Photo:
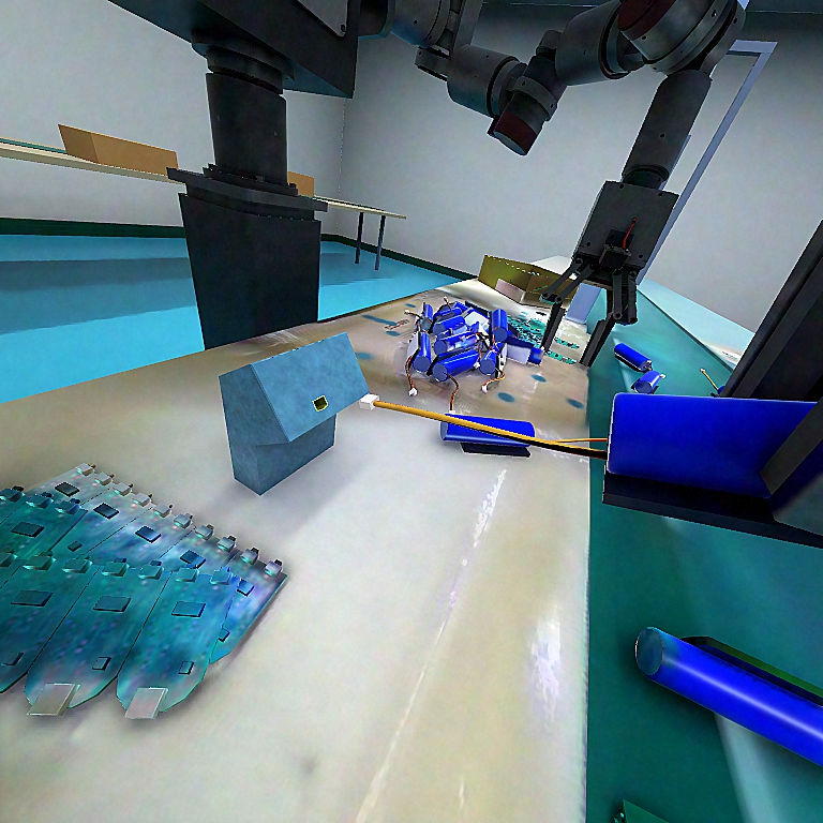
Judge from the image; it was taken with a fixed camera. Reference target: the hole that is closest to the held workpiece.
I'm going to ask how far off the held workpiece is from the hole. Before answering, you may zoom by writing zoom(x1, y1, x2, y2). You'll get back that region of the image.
zoom(260, 290, 480, 510)
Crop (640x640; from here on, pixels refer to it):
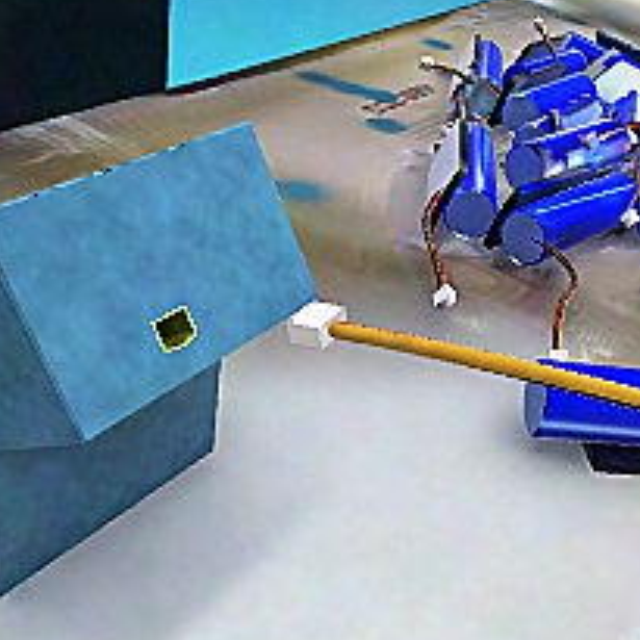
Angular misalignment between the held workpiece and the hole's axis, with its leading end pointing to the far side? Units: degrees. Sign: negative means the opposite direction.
-3
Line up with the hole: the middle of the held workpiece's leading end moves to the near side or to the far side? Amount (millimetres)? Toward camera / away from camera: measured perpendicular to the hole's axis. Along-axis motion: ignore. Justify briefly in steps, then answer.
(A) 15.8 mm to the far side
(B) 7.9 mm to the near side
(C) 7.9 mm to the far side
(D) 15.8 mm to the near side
Leading end at [301, 323], hole at [175, 330]
Gap along the axis ≈ 34.4 mm
Pushed straight in, it lands at [136, 352]
Its miss has a component of 43.0 px to the near side
Scale that way ≈ 5.47 px/mm
Offset = 43.0 / 5.47 = 7.9 mm
=> C
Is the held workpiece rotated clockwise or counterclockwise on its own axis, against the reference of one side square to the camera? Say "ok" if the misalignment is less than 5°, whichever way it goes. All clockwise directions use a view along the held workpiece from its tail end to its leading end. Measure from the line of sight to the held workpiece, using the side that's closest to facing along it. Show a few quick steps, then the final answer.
Across its leading end, its midline runs from [297, 311] to [304, 335]
Square to the camera, that would run from [302, 309] to [300, 337]
So it's rolled about 31° counterclockwise
=> counterclockwise
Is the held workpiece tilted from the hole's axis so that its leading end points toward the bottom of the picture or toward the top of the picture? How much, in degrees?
12° up
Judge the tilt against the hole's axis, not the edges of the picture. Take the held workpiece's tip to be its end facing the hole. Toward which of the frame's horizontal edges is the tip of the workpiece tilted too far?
Toward the top edge
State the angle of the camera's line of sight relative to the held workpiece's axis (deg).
50
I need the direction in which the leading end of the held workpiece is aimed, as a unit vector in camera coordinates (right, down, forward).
[-0.85, -0.09, 0.52]
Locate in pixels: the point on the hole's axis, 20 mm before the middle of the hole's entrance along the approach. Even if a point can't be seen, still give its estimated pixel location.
[264, 313]
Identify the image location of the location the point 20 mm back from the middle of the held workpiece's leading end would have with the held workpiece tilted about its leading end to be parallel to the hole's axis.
[426, 301]
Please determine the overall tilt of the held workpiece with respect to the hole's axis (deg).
12
